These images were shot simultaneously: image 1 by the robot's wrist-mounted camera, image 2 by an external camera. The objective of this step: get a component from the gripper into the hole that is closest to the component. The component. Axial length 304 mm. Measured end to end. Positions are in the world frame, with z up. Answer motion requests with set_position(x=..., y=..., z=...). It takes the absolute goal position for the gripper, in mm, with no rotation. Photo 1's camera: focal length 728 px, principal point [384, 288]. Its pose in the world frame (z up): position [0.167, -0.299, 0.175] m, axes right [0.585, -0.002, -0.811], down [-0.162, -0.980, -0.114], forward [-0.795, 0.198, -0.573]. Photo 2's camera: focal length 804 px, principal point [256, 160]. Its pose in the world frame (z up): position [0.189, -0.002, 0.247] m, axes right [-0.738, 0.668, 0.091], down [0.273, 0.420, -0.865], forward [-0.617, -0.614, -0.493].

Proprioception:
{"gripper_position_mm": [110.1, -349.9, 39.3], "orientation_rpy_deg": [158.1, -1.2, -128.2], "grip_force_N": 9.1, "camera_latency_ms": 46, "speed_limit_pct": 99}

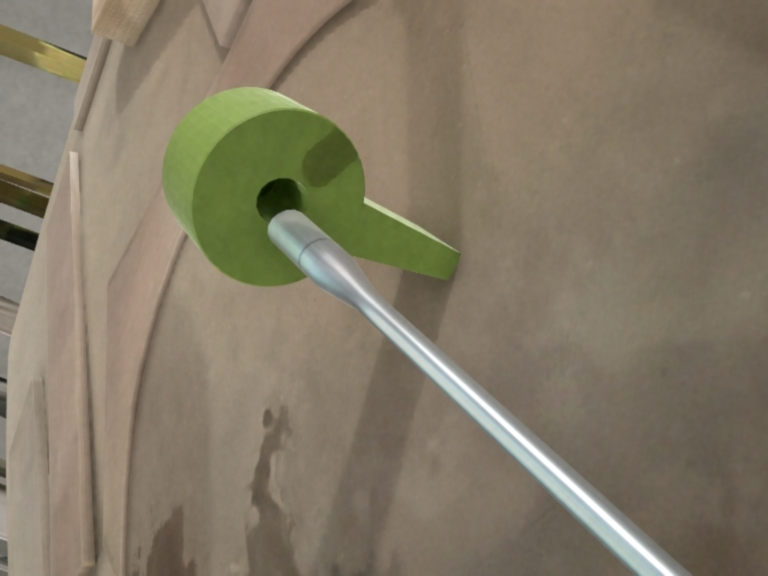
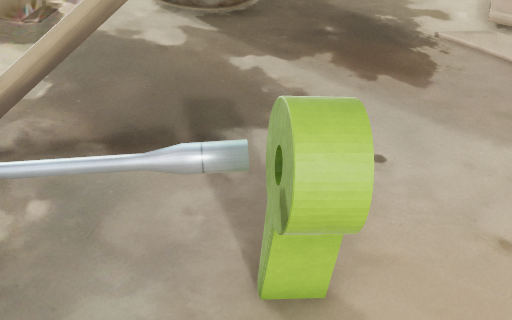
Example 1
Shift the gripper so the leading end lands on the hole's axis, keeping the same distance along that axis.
set_position(x=112.8, y=-345.8, z=36.7)
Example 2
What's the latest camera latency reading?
46 ms
